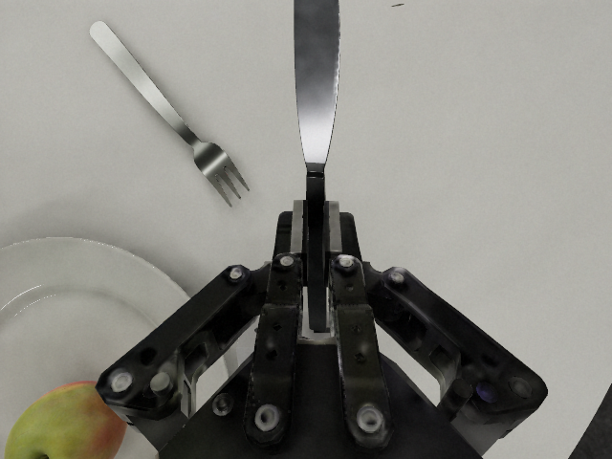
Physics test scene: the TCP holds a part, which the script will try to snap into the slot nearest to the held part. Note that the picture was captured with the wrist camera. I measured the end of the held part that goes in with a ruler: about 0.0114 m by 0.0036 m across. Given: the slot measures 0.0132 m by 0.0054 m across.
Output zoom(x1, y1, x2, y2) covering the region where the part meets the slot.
zoom(280, 260, 380, 360)
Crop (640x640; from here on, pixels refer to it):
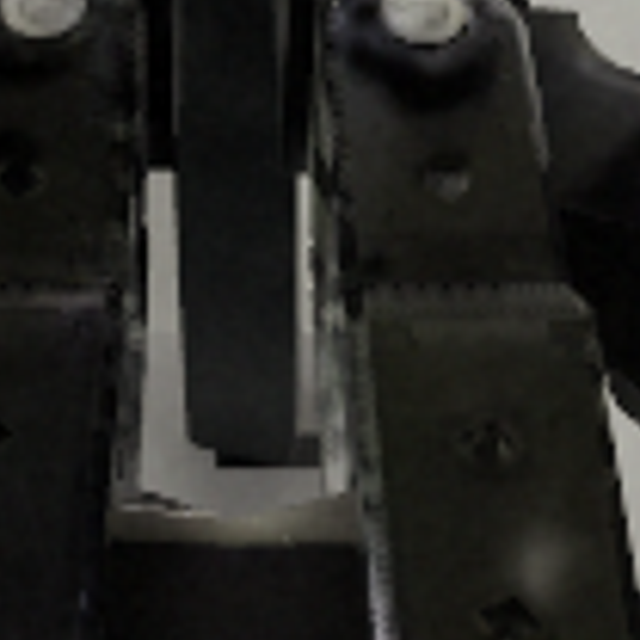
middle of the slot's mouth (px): (280, 451)
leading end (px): (242, 443)
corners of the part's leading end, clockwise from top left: (192, 422), (299, 440), (293, 465), (185, 446)
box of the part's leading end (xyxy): [185, 422, 299, 465]
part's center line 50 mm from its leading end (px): (239, 70)
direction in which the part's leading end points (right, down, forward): [0.03, 0.82, 0.57]
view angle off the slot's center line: 49.1°

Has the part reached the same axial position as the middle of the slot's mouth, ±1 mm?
yes
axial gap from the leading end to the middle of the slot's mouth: 0.5 mm
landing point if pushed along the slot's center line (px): (242, 447)
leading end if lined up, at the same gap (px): (281, 447)
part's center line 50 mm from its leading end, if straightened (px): (239, 11)

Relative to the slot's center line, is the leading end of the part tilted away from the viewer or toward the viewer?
away

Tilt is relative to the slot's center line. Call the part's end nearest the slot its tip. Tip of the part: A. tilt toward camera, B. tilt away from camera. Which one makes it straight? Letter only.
A

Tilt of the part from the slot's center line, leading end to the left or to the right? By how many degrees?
left, 0.1°

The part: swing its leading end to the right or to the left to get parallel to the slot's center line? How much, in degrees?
right, 0.1°

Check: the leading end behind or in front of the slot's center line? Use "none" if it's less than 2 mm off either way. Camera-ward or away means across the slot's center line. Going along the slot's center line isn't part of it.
none
